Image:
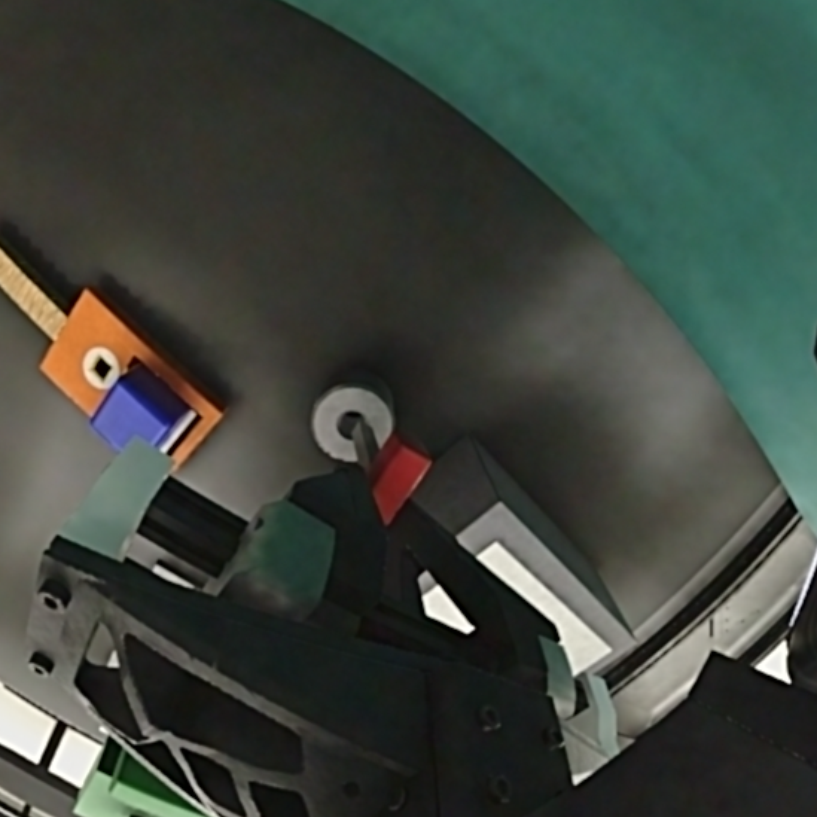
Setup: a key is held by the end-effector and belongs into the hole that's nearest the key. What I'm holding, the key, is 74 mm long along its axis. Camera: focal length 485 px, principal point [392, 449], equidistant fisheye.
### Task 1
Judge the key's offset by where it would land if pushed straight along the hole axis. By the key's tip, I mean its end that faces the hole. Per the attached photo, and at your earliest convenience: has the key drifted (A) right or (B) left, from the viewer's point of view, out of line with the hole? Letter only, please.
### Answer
A
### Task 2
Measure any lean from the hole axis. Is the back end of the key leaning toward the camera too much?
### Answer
Yes
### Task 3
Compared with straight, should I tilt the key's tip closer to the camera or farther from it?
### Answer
Closer to the camera.
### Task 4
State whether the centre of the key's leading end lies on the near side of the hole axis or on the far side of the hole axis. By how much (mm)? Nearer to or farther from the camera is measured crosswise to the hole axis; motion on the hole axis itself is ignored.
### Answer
3.8 mm to the near side
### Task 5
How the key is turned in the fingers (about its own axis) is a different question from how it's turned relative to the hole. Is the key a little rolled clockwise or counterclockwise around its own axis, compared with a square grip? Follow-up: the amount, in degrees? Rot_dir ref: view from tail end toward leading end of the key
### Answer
4° counterclockwise
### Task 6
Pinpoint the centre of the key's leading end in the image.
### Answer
[361, 430]
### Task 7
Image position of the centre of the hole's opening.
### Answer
[352, 425]
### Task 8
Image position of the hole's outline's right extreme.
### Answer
[368, 425]
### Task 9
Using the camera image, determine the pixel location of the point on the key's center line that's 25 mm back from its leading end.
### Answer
[367, 450]
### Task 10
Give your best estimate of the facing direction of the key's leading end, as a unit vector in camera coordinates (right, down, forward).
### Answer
[-0.15, -0.38, 0.91]
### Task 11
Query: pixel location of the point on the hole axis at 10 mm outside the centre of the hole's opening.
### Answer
[352, 432]
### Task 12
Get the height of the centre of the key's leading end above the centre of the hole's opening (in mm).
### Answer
15.7
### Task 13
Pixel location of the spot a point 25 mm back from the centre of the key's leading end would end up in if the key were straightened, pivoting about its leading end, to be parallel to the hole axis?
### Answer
[361, 452]
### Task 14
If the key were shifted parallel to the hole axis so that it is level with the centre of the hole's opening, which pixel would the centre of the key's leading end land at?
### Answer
[362, 418]
